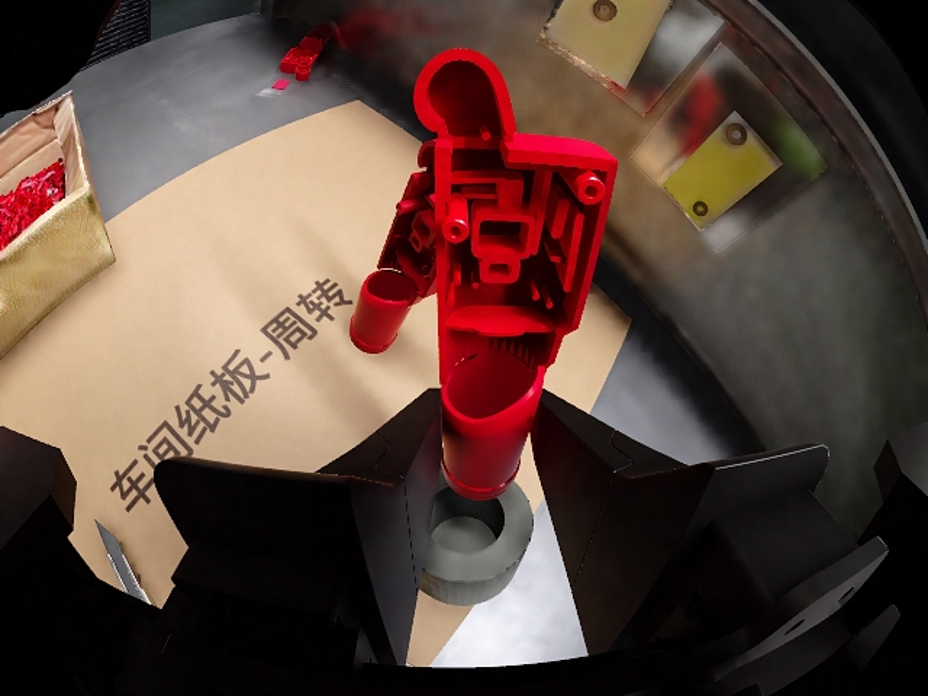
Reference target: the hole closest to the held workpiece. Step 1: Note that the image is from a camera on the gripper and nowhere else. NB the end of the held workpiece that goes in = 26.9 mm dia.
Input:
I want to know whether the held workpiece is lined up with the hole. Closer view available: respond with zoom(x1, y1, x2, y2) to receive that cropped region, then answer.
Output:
zoom(200, 110, 680, 590)
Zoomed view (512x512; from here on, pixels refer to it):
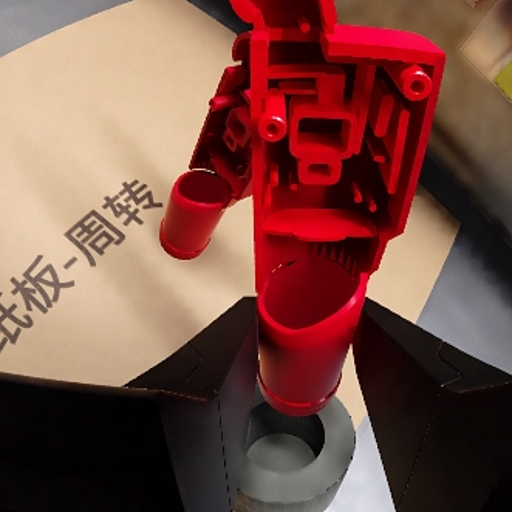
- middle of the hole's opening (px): (282, 434)
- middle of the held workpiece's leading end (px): (298, 381)
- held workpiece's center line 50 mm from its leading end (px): (310, 286)
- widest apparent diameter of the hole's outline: 85 px
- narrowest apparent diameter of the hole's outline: 74 px
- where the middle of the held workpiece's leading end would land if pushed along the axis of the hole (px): (295, 402)
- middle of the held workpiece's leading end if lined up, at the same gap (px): (283, 414)
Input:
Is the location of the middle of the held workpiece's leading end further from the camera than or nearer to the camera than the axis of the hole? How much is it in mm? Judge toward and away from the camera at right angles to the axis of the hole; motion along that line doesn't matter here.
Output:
further, 13.3 mm
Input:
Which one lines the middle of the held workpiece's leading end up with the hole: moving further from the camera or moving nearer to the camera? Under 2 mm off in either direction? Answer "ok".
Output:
nearer
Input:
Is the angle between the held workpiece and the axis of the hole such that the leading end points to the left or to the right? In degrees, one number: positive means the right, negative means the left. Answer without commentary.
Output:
-0.6
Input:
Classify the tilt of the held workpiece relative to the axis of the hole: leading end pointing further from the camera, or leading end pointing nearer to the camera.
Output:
further
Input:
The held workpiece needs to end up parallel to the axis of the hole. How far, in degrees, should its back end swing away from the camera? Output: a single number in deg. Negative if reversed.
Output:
6.8
